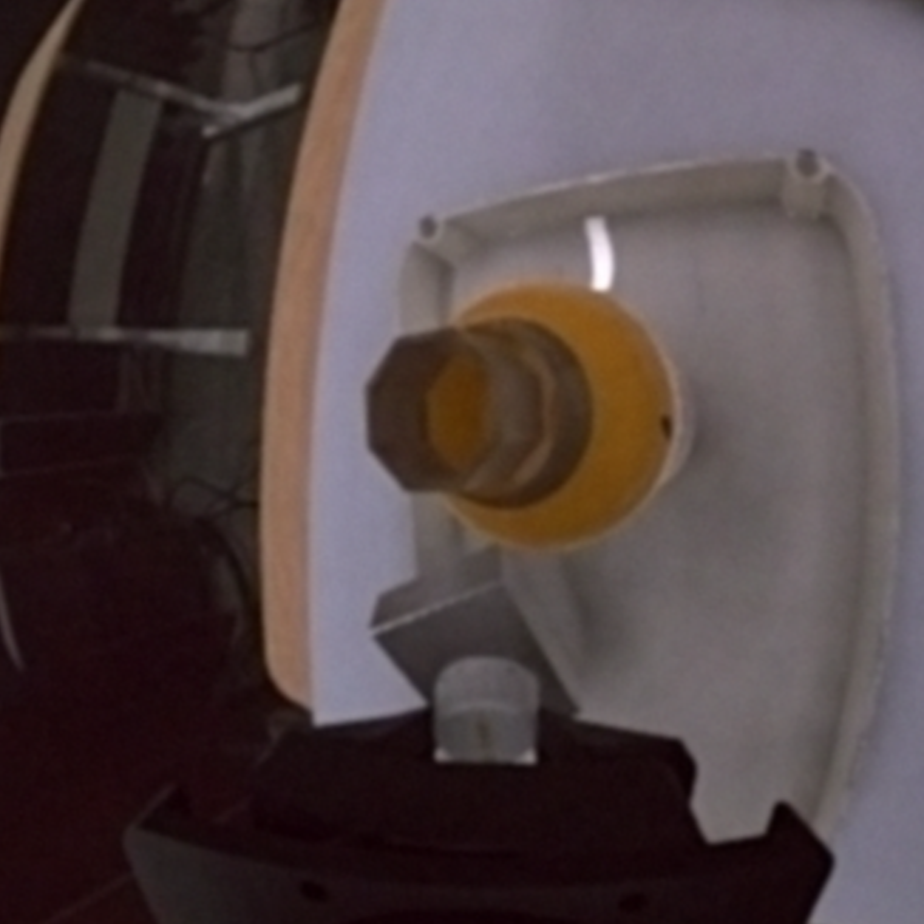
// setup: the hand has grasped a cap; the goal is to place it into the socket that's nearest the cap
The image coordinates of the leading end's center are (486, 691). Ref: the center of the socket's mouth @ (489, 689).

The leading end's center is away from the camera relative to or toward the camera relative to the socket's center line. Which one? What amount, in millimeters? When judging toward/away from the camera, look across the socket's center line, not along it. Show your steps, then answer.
Leading end at (486, 691), socket at (489, 689)
Gap along the axis ≈ 22.4 mm
Pushed straight in, it lands at (486, 644)
Its miss has a component of 44.9 px toward the camera
Scale that way ≈ 1.96 px/mm
Offset = 44.9 / 1.96 = 22.9 mm
=> toward, 22.9 mm
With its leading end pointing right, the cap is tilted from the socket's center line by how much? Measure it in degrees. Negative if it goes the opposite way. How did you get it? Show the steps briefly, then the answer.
Leading end at (486, 691)
10 mm back along its center line: (486, 715)
If it were straight, that would be at (486, 715)
The difference has a component of 0.8 px left
At about 3.36 px/mm, that's 0.8 / 3.36 = 0.2 mm
Its back end leans asin(0.2 / 10) = 1° that way, so its leading end points right
=> +1
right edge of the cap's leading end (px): (536, 691)
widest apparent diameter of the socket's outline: 98 px
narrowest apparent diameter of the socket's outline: 66 px
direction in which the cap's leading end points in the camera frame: [0.00, -0.46, 0.89]
